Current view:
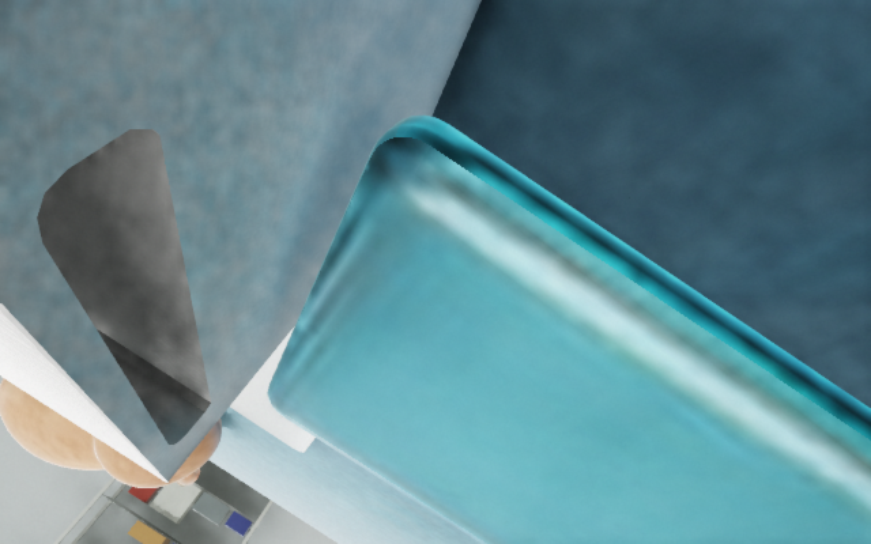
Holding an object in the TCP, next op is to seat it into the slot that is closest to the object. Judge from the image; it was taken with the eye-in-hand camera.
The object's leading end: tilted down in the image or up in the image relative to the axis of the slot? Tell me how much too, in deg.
down, 1°

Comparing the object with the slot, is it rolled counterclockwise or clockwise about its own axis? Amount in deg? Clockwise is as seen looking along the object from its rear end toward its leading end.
clockwise, 13°

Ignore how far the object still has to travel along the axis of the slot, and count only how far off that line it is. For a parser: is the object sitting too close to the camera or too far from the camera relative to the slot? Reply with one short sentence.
It is too far from the camera.

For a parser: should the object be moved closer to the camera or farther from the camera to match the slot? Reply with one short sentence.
It should be moved closer to the camera.

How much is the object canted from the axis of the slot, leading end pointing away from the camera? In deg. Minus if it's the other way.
0

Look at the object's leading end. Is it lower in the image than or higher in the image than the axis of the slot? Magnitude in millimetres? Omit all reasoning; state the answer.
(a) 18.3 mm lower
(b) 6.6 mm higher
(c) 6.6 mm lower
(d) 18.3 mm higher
d

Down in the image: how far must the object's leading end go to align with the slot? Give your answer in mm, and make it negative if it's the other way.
+18.3
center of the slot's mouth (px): [167, 359]
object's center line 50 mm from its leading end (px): [563, 451]
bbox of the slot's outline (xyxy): [42, 129, 209, 444]
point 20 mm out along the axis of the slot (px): [302, 446]
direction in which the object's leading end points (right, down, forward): [-0.84, -0.54, -0.02]
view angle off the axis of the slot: 72°

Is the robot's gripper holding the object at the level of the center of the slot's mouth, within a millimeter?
no
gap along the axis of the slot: 6.5 mm
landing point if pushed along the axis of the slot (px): [276, 269]
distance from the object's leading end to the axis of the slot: 23.8 mm
